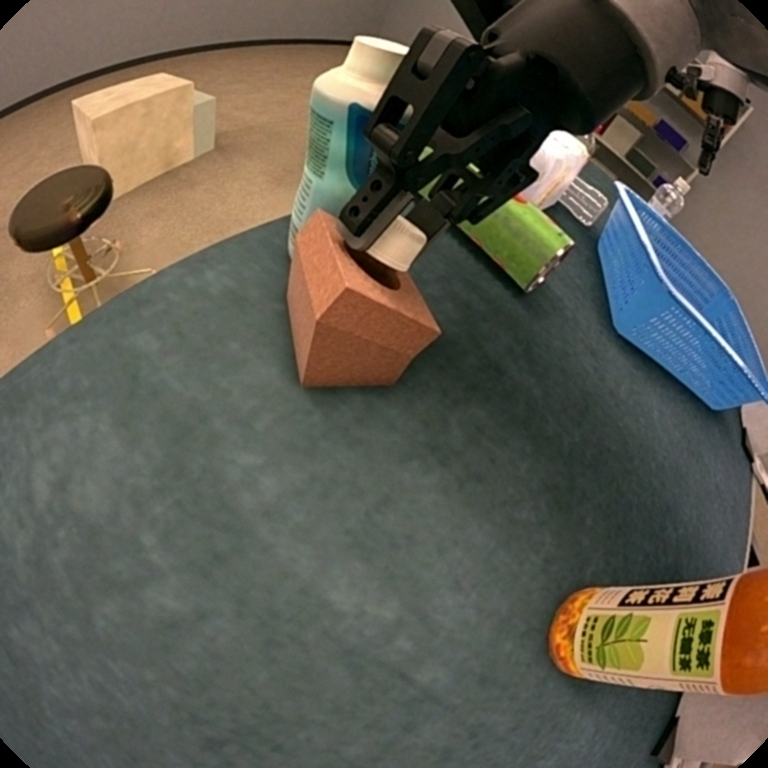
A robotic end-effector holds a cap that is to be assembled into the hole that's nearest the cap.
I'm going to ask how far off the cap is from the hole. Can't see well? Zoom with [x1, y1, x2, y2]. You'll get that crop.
[280, 170, 420, 310]
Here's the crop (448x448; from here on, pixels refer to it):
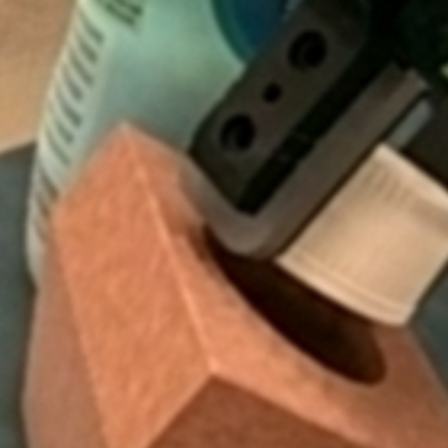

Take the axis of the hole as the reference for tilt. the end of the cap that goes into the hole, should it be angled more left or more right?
left

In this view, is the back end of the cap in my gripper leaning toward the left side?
Yes

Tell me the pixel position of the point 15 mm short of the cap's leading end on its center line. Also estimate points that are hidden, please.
[357, 184]

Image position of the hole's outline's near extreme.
[270, 327]

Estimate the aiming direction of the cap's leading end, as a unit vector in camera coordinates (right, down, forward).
[-0.56, 0.69, 0.45]

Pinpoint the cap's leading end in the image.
[307, 255]

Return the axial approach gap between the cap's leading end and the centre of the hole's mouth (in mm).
6.1 mm

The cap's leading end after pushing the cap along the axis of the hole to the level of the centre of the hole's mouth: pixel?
[284, 280]

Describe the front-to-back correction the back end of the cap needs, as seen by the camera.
Leaning toward the camera

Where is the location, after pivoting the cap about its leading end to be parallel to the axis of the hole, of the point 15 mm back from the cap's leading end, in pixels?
[367, 193]
